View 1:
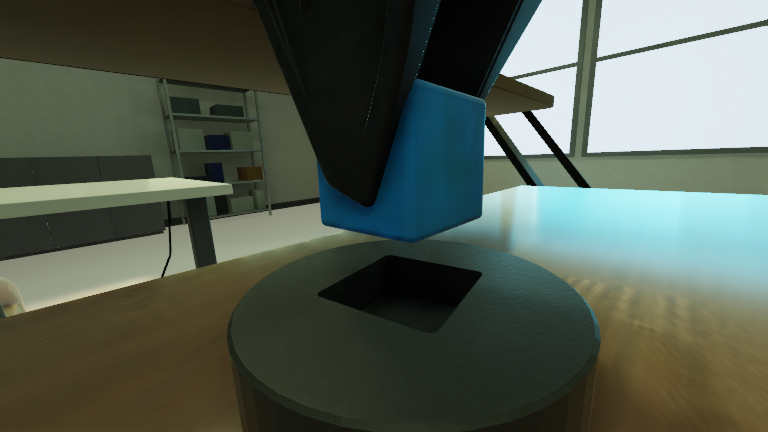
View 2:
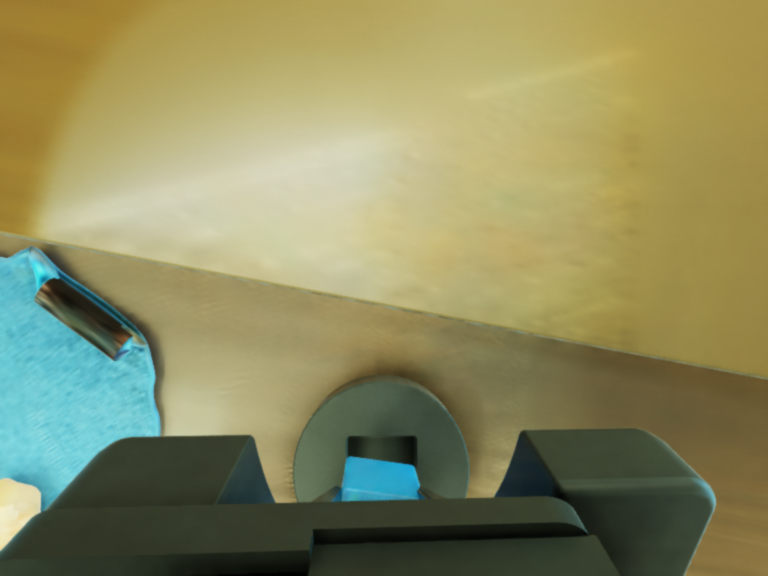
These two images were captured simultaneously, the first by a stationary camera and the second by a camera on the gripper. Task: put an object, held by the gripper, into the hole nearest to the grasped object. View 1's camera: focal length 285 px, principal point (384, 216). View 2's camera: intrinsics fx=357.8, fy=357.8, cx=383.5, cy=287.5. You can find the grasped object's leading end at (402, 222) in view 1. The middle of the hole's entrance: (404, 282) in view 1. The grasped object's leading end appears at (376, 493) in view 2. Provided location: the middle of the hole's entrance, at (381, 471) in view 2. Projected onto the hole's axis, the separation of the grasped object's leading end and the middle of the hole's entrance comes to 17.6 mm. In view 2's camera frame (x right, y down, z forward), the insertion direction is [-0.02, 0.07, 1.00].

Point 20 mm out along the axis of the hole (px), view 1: (402, 210)
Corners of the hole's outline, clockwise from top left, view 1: (313, 294), (388, 254), (484, 272), (434, 335)
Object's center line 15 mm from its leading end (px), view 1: (401, 160)
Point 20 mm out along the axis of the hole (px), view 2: (382, 492)
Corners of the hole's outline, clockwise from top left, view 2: (345, 436), (417, 435), (417, 506), (345, 507)
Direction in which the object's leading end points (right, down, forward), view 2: [-0.04, 0.07, 1.00]
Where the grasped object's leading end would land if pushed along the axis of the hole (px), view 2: (376, 474)
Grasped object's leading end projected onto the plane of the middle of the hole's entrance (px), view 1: (404, 288)
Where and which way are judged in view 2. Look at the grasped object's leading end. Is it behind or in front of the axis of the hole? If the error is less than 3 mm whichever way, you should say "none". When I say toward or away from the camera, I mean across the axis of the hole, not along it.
none
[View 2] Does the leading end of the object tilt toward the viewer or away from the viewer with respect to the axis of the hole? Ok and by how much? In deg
0°
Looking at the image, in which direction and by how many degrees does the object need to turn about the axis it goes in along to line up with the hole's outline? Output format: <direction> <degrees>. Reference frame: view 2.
counterclockwise 9
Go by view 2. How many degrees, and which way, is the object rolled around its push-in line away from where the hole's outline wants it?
9° clockwise.
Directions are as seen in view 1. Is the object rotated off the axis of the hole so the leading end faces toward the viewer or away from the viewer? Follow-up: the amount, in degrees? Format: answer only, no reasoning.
1° toward
